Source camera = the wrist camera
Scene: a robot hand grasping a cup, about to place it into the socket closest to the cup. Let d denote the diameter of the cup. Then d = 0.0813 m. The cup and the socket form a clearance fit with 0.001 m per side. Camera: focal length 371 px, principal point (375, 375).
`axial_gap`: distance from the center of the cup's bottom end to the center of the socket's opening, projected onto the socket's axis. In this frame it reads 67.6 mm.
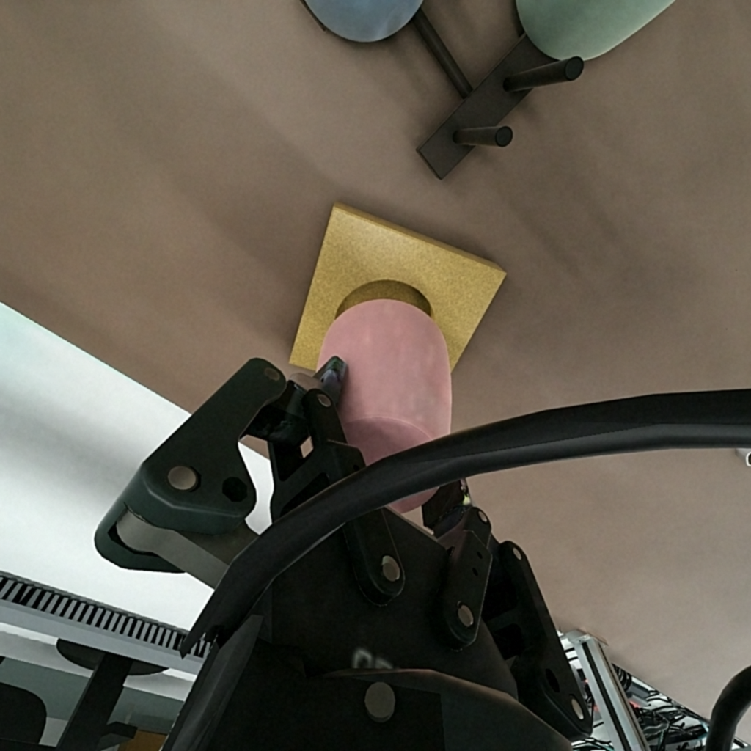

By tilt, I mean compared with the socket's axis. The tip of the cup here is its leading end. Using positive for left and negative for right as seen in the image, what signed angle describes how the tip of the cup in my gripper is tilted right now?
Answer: -4°
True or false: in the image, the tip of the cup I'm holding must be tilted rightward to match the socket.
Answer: False
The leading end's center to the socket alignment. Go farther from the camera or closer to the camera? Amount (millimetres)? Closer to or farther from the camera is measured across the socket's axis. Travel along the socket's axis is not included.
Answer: 11 mm farther
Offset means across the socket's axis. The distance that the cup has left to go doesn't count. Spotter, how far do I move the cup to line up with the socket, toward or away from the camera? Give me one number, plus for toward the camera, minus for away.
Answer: -11 mm
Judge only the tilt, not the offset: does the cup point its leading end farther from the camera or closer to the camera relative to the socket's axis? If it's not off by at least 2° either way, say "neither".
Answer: farther
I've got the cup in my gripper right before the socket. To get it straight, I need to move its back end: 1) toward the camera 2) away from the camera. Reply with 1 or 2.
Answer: 2
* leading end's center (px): (384, 360)
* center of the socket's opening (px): (384, 329)
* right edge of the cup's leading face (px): (447, 354)
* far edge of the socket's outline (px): (389, 372)
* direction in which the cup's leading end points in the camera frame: [0.04, -0.46, 0.89]
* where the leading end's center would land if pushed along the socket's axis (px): (379, 317)
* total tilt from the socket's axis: 7°
